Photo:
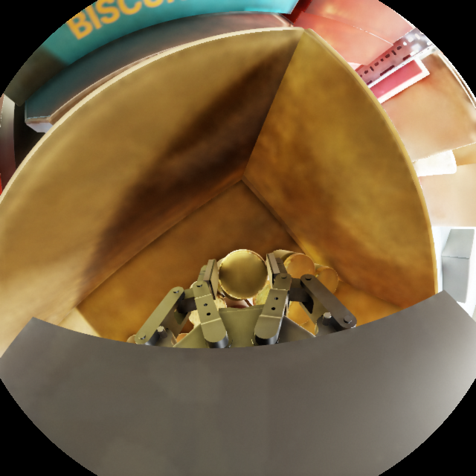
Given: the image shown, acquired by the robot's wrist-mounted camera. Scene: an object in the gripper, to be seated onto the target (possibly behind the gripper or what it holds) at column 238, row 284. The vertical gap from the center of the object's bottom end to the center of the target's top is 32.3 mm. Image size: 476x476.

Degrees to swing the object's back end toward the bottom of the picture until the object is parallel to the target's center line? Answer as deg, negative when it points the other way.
4
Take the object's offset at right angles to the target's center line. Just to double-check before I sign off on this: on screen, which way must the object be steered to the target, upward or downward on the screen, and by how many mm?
Downward, 20 mm
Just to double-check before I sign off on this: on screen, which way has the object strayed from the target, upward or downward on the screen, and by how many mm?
Upward, 20 mm
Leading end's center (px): (243, 273)
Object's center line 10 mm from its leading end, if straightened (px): (245, 276)
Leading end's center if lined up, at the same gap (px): (245, 292)
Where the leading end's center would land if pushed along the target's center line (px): (236, 268)
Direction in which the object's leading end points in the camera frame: [0.06, 0.05, 1.00]
